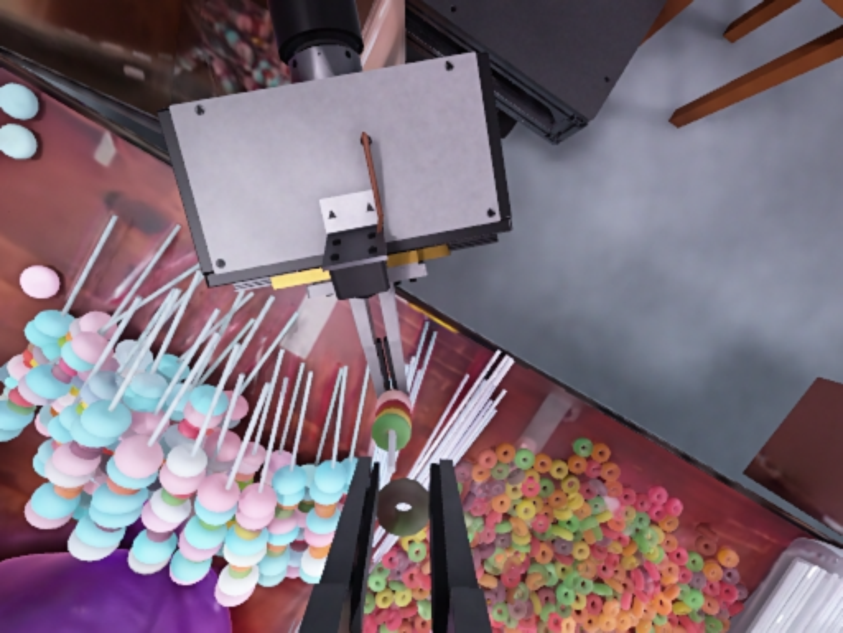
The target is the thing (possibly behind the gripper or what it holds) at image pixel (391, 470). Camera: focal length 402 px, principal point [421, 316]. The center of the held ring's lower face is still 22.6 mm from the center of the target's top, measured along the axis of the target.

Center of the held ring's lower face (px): [404, 499]
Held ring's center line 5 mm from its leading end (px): [403, 509]
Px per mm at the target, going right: 2.6
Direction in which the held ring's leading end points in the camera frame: [-0.01, -0.18, 0.98]
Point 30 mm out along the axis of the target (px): [391, 522]
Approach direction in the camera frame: [-0.07, -0.16, 0.99]
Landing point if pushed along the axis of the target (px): [402, 463]

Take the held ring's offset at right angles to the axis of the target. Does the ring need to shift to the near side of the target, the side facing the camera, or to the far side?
far

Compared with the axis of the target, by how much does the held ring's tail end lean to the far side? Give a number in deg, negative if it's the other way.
1
